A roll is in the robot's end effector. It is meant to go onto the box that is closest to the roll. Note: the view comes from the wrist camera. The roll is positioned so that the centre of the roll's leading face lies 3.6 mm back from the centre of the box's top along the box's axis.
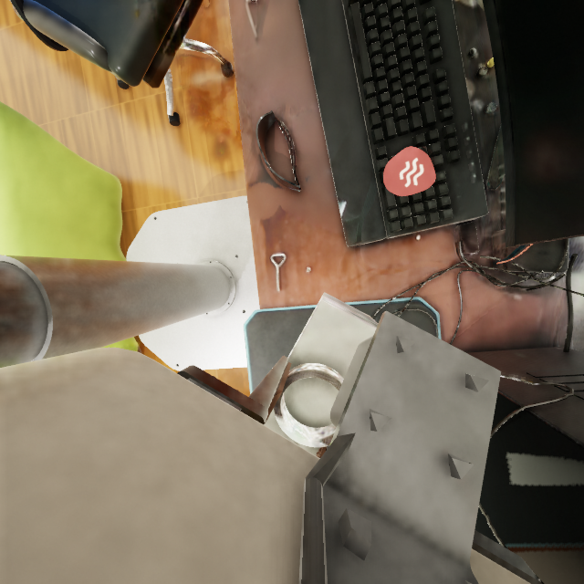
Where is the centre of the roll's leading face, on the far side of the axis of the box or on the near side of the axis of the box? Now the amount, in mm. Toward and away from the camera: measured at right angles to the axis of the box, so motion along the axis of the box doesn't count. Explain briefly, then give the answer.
Leading end at (313, 398), box at (316, 386)
Gap along the axis ≈ 3.6 mm
Pushed straight on, it lands at (314, 396)
Its miss has a component of 10.0 px to the far side
Scale that way ≈ 1.57 px/mm
Offset = 10.0 / 1.57 = 6.4 mm
Answer: 6.4 mm to the far side
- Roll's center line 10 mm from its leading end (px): (312, 407)
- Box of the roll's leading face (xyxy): [277, 362, 351, 434]
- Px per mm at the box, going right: 1.7
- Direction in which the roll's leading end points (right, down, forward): [0.15, -0.10, 0.98]
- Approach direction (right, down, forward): [0.16, -0.08, 0.98]
